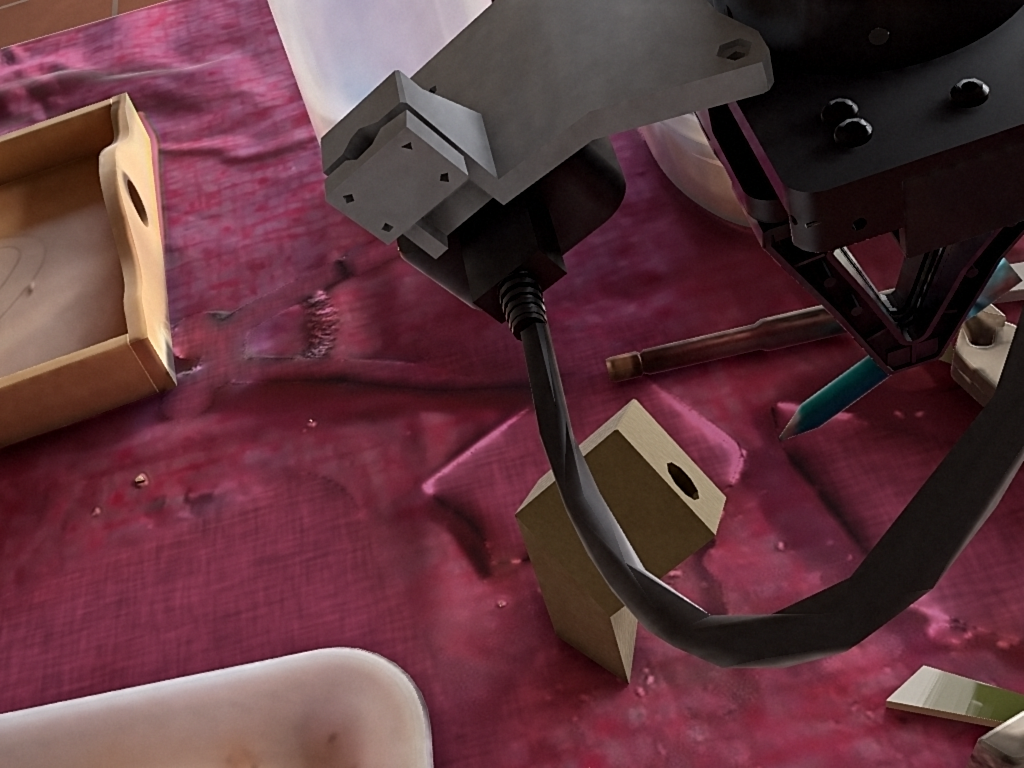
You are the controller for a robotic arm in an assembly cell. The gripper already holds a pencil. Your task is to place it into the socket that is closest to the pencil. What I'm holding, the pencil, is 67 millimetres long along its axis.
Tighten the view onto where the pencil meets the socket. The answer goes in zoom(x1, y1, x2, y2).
zoom(620, 270, 950, 600)
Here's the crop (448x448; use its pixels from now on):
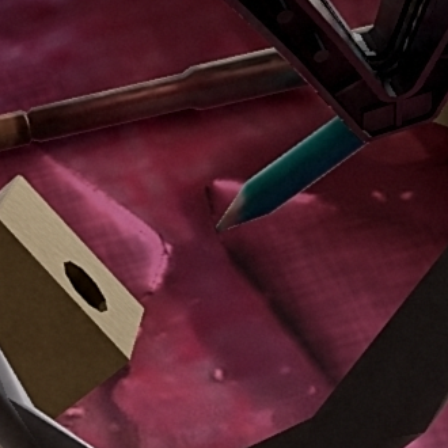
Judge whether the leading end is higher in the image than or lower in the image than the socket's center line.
Lower
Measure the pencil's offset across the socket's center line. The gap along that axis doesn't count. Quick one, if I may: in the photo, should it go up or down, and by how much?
Up, 7.0 mm
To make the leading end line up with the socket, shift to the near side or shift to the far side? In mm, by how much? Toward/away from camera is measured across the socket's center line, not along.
3.5 mm to the far side
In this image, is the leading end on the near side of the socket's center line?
Yes
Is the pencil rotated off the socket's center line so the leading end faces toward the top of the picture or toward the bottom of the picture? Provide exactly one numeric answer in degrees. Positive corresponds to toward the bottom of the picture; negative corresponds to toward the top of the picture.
-2.3
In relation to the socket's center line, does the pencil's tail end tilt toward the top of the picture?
No
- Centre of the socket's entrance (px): (85, 286)
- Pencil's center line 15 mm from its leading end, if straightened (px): (281, 178)
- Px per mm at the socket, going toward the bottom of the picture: 5.2
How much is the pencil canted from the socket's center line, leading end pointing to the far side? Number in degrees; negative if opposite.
-2.2
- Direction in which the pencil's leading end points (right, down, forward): [-0.72, 0.59, 0.35]
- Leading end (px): (217, 229)
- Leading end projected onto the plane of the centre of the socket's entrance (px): (104, 318)
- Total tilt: 3.2°
